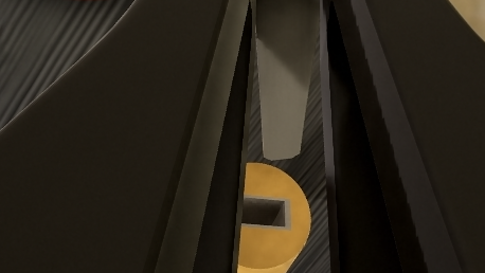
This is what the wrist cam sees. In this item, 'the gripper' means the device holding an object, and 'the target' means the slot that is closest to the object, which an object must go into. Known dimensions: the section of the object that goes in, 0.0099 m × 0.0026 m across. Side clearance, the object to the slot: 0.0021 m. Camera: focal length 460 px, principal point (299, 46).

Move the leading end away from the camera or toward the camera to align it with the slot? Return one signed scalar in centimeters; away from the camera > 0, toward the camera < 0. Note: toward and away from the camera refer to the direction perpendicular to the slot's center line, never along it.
-0.17

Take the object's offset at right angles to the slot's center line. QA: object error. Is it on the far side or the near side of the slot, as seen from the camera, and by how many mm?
Far side, 1.7 mm

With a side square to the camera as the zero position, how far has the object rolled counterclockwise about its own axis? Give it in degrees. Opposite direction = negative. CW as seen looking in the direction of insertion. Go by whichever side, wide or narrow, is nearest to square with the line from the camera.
9.6

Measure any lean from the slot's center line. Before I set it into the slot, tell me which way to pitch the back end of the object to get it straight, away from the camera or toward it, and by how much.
Away from the camera by 4.7°

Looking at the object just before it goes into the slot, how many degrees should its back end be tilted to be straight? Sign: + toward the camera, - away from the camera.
-4.7°

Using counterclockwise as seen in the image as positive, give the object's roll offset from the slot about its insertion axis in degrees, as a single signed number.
6.7

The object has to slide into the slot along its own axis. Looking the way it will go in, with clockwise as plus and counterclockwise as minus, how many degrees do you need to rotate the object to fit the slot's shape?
+6.7°
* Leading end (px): (281, 155)
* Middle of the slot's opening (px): (257, 211)
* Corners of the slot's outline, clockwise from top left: (230, 196), (284, 201), (285, 226), (228, 222)
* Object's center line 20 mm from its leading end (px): (283, 97)
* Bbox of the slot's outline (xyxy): [228, 196, 285, 226]
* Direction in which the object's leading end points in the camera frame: [-0.05, 0.72, 0.69]
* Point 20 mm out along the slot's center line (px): (276, 170)
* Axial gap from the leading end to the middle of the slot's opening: 2.33 cm
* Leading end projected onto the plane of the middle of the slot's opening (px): (258, 204)
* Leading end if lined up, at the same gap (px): (280, 162)
